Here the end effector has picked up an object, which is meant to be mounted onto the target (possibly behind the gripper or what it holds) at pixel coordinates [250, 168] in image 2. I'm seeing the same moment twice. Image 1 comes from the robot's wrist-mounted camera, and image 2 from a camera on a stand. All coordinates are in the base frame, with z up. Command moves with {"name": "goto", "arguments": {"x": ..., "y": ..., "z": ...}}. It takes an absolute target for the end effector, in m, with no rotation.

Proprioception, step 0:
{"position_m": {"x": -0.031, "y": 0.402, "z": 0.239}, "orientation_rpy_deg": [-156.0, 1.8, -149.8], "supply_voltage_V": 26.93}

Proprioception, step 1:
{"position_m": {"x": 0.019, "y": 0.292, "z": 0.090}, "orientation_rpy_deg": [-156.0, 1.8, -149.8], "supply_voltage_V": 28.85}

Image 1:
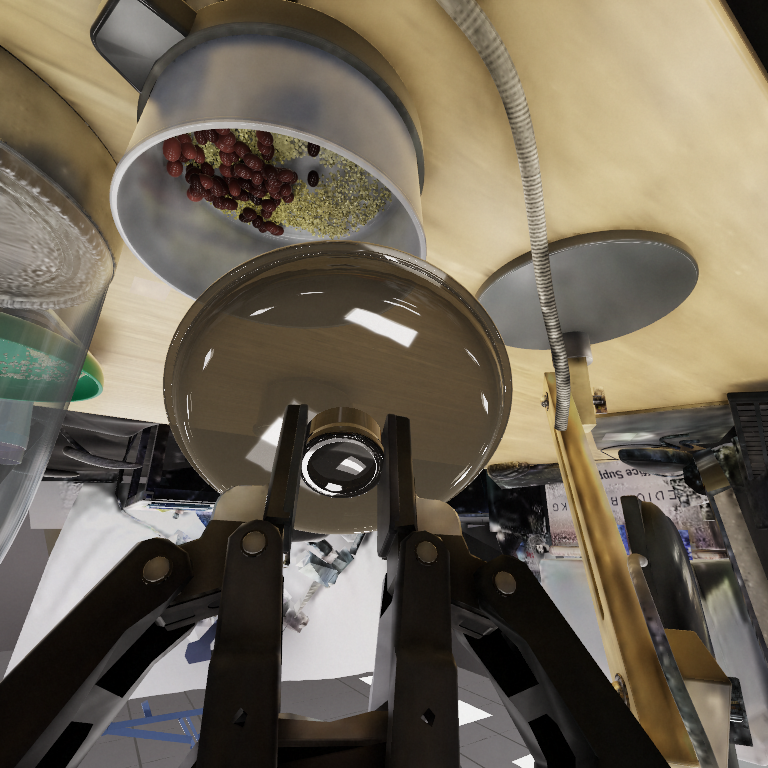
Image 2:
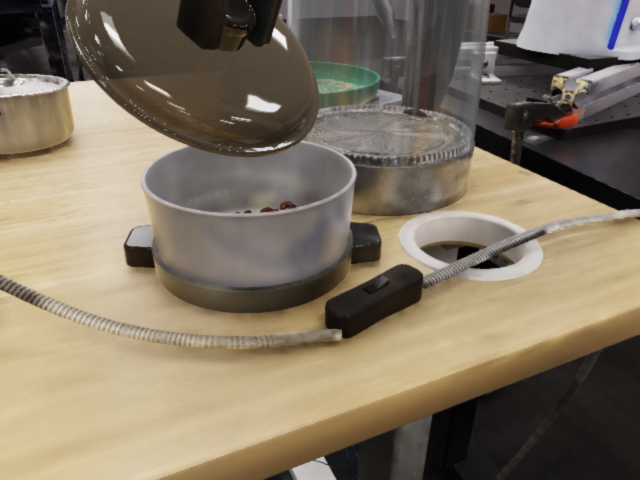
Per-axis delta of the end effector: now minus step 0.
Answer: {"x": 0.050, "y": -0.110, "z": -0.149}
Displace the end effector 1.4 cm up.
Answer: {"name": "goto", "arguments": {"x": 0.019, "y": 0.292, "z": 0.104}}
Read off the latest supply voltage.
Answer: 28.85 V
